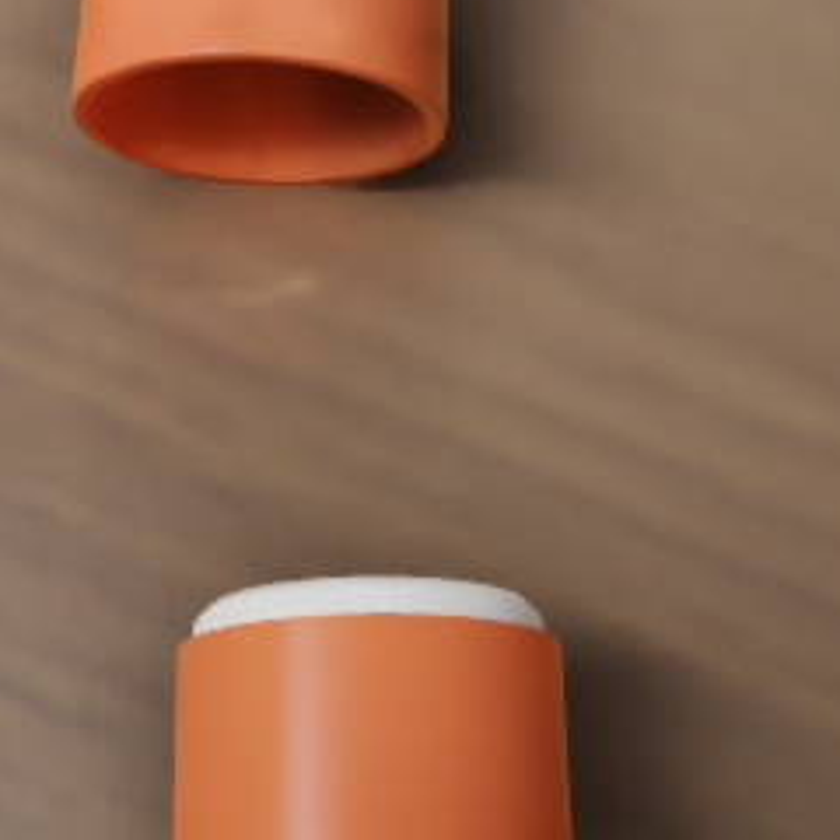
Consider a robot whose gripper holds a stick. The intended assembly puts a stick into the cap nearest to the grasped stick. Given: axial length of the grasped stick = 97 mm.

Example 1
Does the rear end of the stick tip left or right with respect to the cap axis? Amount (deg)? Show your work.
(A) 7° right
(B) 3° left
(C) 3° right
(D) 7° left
Leading end at (368, 610)
10 mm back along its center line: (371, 776)
If it were straight, that would be at (362, 777)
The difference has a component of 8.2 px right
At about 15.85 px/mm, that's 8.2 / 15.85 = 0.5 mm
Its rear end leans asin(0.5 / 10) = 3° that way, so its leading end points left
Final answer: C
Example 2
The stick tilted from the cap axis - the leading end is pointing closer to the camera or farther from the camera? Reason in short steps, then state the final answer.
If it were straight, the stick would be seen about 81° from end-on
It's seen about 79° from end-on
Its rear end leans 81 - 79 = 2° closer to the camera, so its leading end points farther from the camera
Final answer: farther
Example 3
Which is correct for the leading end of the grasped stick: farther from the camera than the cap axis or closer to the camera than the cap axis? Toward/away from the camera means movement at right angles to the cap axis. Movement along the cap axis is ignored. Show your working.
Leading end at (368, 610), cap at (258, 124)
Gap along the axis ≈ 33.2 mm
Pushed straight in, it lands at (384, 125)
Its miss has a component of 5.3 px closer to the camera
Scale that way ≈ 4.81 px/mm
Offset = 5.3 / 4.81 = 1.1 mm
Final answer: closer
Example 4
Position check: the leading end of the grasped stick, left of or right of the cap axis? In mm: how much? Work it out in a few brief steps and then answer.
Leading end at (368, 610), cap at (258, 124)
Gap along the axis ≈ 33.2 mm
Pushed straight in, it lands at (384, 125)
Its miss has a component of 125.3 px right
Scale that way ≈ 13.76 px/mm
Offset = 125.3 / 13.76 = 9.1 mm
Final answer: right, 9.1 mm
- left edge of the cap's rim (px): (86, 116)
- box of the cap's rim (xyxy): [87, 60, 429, 182]
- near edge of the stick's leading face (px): (374, 572)
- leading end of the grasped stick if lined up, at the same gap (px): (229, 606)
